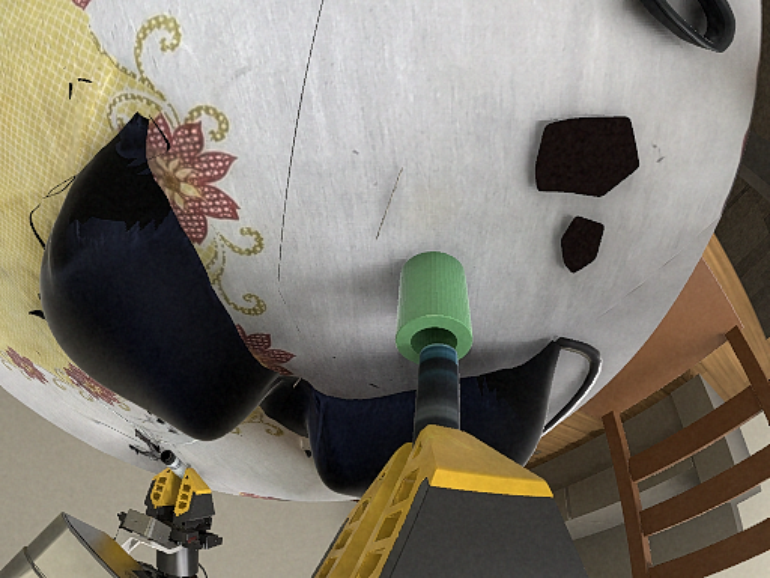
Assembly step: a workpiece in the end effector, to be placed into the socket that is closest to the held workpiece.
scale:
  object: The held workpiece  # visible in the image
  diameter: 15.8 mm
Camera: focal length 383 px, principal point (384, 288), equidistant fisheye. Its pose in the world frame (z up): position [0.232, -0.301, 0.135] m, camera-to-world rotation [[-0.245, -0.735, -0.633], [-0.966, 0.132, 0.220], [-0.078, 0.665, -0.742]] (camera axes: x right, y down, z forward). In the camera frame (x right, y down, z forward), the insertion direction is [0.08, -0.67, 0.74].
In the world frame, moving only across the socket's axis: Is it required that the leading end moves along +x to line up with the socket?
yes

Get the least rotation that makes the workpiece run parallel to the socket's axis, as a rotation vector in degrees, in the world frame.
[1, 0, 0]

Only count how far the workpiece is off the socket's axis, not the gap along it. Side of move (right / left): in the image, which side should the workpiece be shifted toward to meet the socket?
Left

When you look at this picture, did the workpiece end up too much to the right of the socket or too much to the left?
right

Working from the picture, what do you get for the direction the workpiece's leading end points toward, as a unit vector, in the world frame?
[0.01, -0.03, -1.00]

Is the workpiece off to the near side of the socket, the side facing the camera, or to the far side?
far

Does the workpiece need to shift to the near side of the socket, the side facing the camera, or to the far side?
near
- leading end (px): (438, 355)
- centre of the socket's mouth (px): (434, 343)
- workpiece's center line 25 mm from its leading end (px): (437, 410)
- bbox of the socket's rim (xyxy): [410, 327, 457, 357]
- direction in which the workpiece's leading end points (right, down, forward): [0.10, -0.67, 0.73]
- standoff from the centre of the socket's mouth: 2.2 mm
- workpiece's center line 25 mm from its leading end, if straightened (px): (439, 410)
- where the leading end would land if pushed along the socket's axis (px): (438, 351)
